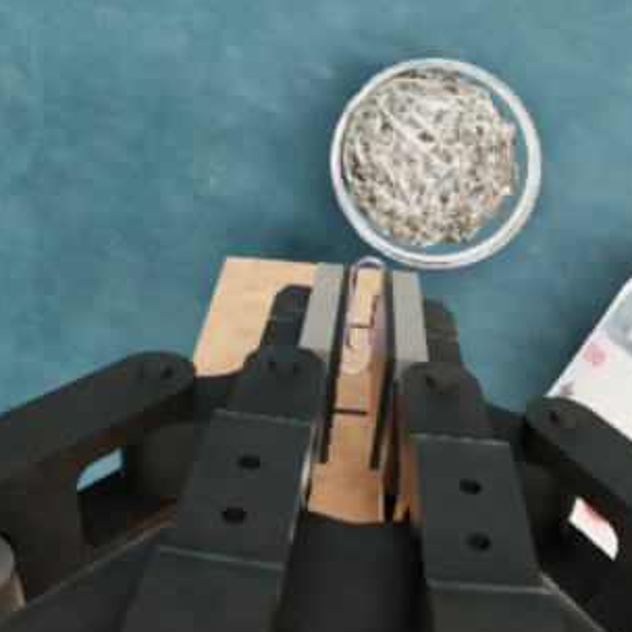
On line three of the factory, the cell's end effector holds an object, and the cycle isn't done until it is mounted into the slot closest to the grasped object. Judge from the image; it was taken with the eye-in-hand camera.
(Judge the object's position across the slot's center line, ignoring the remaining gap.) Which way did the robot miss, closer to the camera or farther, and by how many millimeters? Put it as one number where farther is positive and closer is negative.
+5.0 mm
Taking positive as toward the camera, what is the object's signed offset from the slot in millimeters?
-5.0 mm
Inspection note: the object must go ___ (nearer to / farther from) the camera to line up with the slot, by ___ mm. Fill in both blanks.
Nearer to, 5.0 mm
